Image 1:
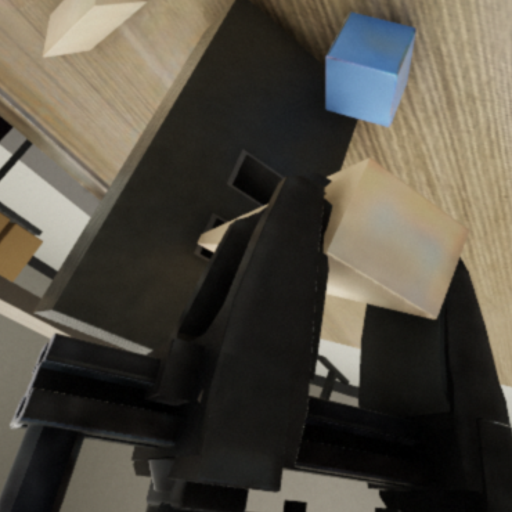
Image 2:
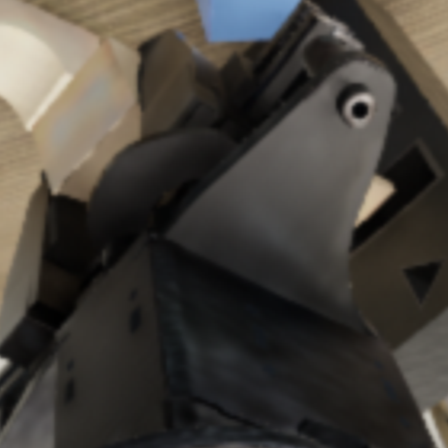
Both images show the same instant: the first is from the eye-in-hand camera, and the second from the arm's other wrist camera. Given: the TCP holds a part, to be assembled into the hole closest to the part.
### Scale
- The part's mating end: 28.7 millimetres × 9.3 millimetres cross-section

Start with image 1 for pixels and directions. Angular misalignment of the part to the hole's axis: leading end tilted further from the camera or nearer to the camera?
further
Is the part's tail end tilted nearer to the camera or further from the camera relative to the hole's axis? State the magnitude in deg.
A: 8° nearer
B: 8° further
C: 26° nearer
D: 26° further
A
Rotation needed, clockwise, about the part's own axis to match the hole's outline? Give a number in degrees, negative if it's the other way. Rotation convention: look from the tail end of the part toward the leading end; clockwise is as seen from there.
0
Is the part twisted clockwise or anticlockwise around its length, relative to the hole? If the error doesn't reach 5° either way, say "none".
none
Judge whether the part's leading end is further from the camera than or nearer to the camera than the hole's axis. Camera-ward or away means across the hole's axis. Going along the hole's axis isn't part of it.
nearer
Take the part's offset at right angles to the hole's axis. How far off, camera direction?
8 mm too close to the camera.
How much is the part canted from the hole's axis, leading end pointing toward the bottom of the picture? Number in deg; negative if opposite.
-3
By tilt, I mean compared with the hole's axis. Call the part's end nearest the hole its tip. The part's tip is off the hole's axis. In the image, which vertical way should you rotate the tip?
Down
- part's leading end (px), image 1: (234, 257)
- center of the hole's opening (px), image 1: (247, 257)
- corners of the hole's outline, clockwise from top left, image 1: (216, 217), (288, 260), (276, 294), (199, 254)
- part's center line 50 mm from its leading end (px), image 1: (302, 252)
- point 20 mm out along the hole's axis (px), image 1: (276, 250)
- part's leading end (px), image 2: (357, 221)
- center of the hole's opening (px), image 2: (380, 202)
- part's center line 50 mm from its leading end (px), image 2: (223, 174)
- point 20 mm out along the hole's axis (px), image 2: (335, 174)
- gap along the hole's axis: 5 mm
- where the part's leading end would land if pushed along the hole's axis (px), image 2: (368, 227)
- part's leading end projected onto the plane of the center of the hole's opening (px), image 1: (228, 259)
